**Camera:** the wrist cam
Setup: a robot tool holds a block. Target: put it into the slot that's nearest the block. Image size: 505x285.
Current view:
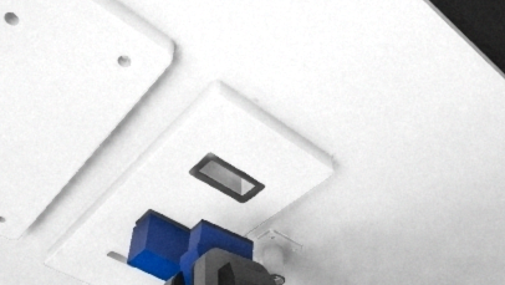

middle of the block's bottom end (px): [222, 235]
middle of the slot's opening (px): [227, 179]
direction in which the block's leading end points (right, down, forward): [0.11, -0.77, 0.63]
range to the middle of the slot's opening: 16.9 cm
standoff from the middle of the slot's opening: 23 mm
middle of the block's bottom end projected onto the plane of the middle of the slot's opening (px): [224, 179]
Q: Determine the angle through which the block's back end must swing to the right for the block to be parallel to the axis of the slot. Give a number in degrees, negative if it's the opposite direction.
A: 3
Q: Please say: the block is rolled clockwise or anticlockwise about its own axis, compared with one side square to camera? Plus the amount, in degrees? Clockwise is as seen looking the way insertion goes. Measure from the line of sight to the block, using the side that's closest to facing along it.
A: clockwise, 30 degrees
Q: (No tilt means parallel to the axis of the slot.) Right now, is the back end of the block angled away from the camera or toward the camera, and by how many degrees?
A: Away from the camera, 3 degrees
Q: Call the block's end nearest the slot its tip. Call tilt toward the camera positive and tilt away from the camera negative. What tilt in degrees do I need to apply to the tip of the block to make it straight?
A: -3°
